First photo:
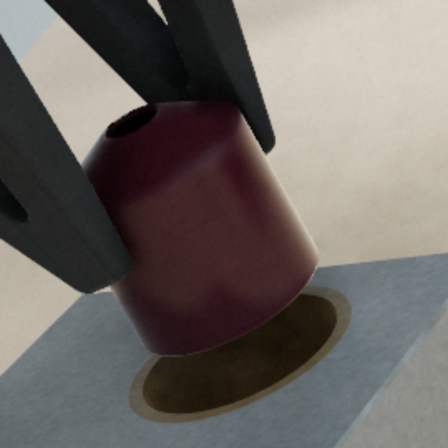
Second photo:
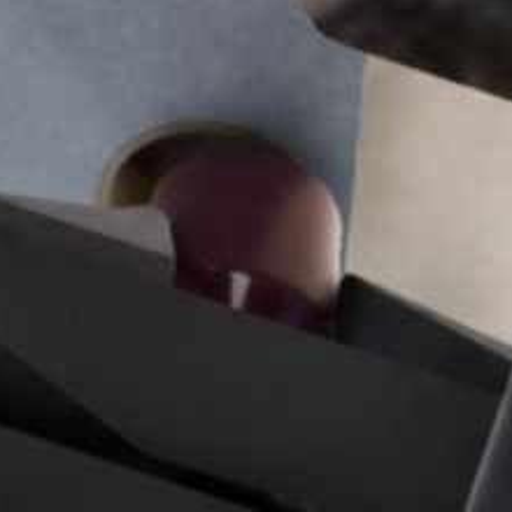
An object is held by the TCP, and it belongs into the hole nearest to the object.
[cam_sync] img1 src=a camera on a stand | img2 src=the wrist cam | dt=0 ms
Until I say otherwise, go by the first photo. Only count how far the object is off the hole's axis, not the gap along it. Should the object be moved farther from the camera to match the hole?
No
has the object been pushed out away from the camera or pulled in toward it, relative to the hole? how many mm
pushed out away from the camera, 6.9 mm
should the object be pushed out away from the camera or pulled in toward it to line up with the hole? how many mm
pulled in toward the camera, 6.9 mm
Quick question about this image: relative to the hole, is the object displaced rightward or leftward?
It's displaced rightward.
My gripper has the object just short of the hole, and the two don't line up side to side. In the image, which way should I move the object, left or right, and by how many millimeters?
Left, 2.4 mm
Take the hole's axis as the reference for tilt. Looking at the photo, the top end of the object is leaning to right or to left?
left
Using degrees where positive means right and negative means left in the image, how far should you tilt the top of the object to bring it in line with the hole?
4°
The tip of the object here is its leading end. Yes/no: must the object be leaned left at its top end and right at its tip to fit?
no
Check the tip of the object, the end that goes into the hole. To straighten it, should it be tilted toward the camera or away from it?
Toward the camera
